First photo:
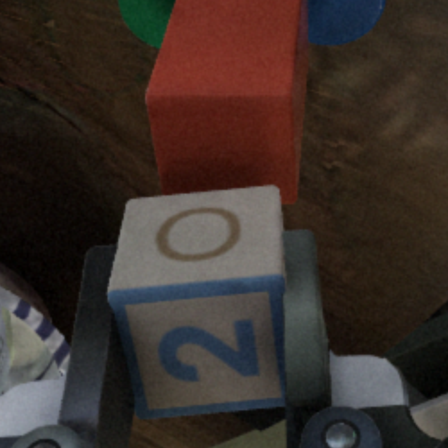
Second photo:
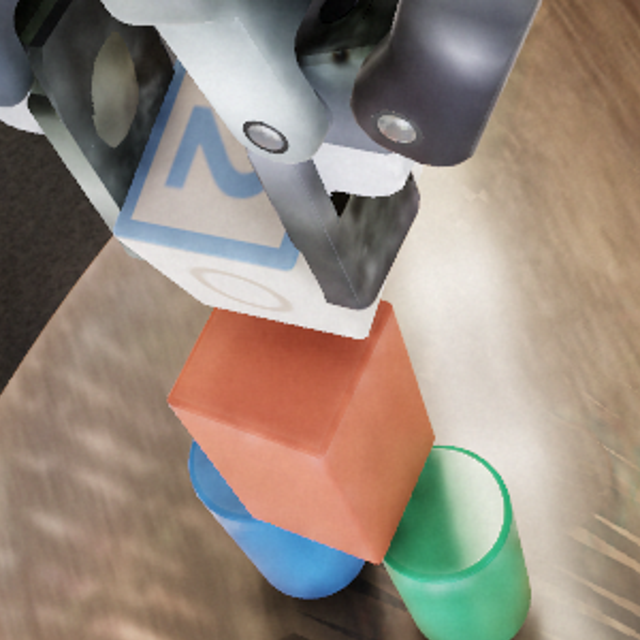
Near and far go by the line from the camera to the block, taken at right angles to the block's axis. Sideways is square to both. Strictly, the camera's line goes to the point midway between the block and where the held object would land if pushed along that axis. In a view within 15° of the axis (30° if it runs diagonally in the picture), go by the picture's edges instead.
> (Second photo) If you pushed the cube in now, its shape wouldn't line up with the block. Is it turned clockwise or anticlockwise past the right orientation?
It's turned anticlockwise past it.
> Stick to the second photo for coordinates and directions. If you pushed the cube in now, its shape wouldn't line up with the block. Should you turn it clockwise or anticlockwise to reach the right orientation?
Turn it clockwise.
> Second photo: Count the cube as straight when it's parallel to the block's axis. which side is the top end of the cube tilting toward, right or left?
left
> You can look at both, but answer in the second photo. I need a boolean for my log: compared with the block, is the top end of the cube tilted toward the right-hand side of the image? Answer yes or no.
no
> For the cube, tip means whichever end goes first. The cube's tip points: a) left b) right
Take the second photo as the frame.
b
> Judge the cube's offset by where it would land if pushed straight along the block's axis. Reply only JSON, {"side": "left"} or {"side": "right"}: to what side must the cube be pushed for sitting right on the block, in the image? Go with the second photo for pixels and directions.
{"side": "left"}
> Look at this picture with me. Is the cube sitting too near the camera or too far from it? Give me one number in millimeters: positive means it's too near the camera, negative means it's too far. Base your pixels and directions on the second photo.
-9 mm
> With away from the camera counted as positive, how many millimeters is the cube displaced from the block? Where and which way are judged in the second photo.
9 mm
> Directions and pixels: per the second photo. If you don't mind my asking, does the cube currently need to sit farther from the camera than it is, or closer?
closer
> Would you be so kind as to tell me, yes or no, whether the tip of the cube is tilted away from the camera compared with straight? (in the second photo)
Yes
